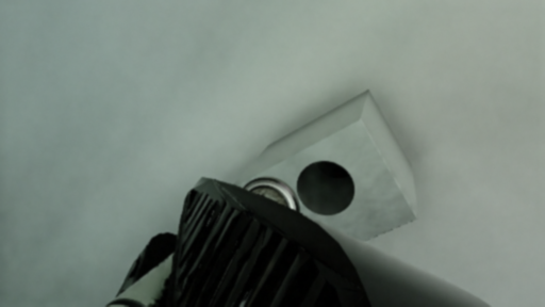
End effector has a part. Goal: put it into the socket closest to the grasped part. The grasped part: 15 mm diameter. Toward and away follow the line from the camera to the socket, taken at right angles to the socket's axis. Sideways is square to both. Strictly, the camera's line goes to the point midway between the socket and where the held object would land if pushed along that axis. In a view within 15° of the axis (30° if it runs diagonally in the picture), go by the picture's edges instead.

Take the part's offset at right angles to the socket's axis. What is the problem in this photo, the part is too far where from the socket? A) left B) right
A
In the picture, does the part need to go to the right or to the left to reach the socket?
It needs to go to the right.
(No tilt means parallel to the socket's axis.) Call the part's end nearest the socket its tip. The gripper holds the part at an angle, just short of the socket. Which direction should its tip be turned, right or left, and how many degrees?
Left, 6 degrees
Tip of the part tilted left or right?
Right
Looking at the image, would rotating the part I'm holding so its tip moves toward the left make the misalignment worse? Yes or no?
No
